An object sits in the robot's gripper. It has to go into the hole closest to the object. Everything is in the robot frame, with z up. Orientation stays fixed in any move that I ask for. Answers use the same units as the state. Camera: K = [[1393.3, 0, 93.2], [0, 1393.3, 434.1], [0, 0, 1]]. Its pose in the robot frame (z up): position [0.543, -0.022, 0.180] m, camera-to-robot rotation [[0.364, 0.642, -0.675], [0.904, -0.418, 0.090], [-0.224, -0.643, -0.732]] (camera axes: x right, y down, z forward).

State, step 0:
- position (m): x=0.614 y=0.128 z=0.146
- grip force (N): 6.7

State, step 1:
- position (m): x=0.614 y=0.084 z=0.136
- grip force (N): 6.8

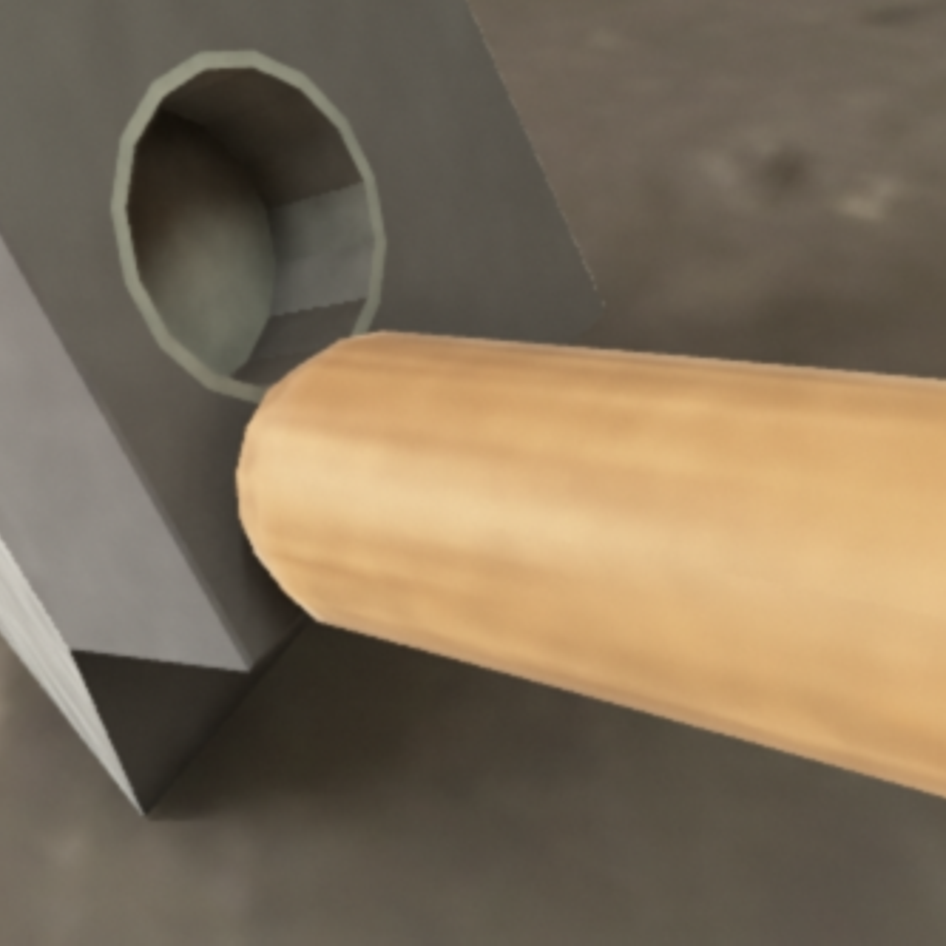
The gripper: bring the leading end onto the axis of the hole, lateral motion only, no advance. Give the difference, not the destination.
x=-0.017 y=0.007 z=0.017

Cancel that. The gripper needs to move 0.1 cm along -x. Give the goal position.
x=0.613 y=0.084 z=0.136
